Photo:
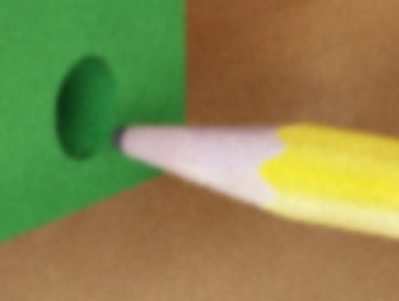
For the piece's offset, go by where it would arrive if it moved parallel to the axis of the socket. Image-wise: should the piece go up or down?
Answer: Up

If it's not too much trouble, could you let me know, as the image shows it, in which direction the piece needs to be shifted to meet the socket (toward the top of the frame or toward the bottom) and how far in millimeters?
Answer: Toward the top of the frame, 1.9 mm

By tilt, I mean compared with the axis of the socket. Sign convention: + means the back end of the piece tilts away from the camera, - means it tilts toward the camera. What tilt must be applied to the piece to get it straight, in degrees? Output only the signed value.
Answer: -4

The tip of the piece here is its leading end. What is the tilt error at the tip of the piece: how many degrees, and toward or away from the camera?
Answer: 4° toward the camera

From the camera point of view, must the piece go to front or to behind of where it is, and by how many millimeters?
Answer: To front, 0.8 mm

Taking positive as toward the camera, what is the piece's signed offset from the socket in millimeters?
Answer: -0.8 mm

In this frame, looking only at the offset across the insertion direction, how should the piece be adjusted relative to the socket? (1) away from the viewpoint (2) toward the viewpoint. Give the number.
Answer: 2
